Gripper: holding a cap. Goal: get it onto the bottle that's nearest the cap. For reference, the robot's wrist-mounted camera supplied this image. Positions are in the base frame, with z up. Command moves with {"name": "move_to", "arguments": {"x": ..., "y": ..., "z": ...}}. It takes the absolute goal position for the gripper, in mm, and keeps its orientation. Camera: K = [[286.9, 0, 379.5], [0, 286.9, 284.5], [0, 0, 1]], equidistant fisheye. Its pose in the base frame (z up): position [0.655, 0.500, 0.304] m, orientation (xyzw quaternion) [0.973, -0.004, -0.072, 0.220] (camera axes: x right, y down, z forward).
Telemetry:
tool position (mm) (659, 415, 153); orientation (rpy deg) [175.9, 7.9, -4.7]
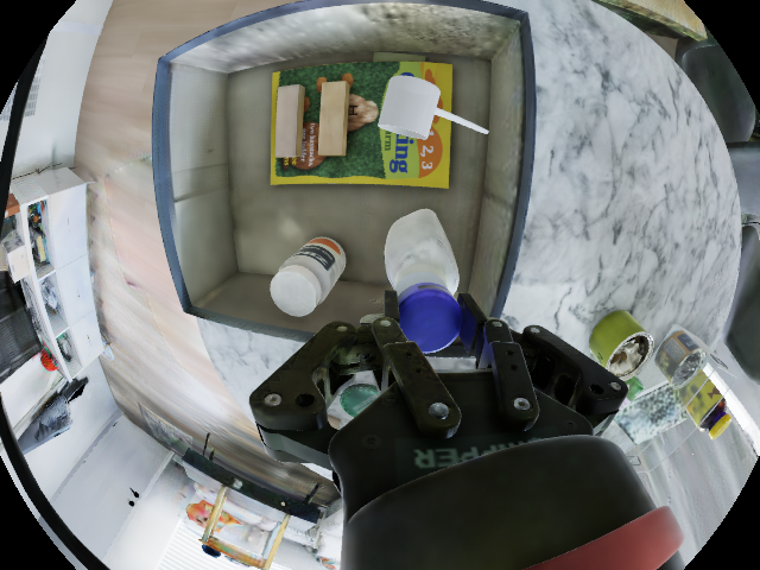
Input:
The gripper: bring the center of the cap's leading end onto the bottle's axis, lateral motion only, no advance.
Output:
{"name": "move_to", "arguments": {"x": 657, "y": 417, "z": 153}}

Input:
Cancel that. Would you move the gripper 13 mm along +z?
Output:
{"name": "move_to", "arguments": {"x": 659, "y": 415, "z": 166}}
